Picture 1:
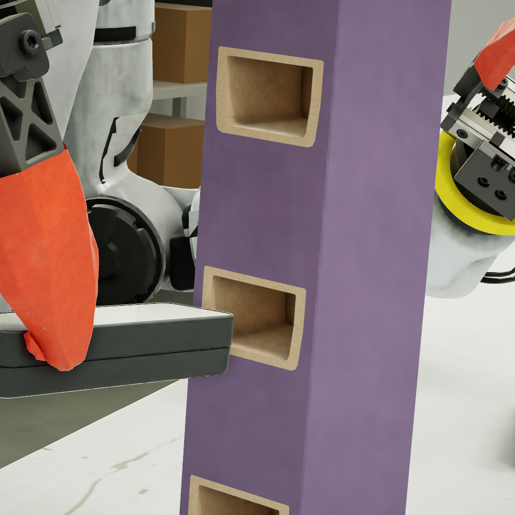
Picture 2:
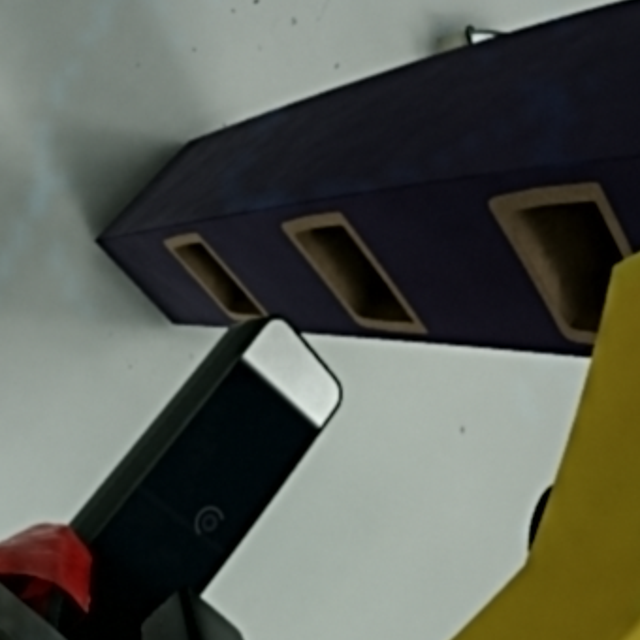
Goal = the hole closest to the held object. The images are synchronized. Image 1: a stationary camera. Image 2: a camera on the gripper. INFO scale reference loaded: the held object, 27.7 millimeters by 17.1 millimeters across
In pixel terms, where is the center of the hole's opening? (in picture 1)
(251, 318)
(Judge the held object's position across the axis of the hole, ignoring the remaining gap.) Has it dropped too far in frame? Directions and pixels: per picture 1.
Yes
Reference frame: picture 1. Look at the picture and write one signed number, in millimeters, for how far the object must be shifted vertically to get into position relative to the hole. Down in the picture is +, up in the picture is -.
-2.1 mm
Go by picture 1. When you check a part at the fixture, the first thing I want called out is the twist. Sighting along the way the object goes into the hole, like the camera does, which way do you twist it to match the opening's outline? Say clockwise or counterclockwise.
clockwise
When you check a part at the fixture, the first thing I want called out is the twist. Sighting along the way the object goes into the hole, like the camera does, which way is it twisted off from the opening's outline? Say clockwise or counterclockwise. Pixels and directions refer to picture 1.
counterclockwise
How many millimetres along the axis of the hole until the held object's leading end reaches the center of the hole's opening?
23.7 mm
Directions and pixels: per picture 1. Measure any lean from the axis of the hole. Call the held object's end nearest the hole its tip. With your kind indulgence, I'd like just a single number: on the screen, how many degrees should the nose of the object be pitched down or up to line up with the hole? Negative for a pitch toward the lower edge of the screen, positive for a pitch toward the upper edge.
+5°
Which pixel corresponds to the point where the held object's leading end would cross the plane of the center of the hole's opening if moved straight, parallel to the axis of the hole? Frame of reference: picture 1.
(253, 325)
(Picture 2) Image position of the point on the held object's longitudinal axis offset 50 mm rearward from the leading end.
(159, 524)
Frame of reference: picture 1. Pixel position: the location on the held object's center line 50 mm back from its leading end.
(77, 347)
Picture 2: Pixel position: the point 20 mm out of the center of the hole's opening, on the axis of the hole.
(304, 337)
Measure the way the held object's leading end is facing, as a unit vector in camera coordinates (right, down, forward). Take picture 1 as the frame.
[0.63, -0.02, 0.78]
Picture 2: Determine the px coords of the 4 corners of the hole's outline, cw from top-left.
(289, 230), (342, 224), (414, 323), (360, 320)
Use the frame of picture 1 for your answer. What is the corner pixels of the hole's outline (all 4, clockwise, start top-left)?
(212, 274), (295, 294), (290, 362), (208, 341)
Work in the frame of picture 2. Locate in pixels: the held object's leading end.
(293, 351)
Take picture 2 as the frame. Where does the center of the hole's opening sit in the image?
(352, 276)
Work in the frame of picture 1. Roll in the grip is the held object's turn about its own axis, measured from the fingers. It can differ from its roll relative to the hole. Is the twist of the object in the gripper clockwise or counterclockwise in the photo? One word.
clockwise
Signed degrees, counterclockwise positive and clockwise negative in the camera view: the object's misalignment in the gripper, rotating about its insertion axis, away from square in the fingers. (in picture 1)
-10°
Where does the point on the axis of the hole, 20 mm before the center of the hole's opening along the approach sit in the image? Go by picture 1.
(208, 328)
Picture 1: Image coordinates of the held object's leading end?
(201, 337)
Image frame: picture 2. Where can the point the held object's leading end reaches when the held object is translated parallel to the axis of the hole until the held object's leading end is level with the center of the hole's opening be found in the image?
(349, 278)
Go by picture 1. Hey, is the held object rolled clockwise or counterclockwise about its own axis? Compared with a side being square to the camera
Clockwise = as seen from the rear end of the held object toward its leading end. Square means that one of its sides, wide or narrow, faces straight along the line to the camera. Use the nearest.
clockwise
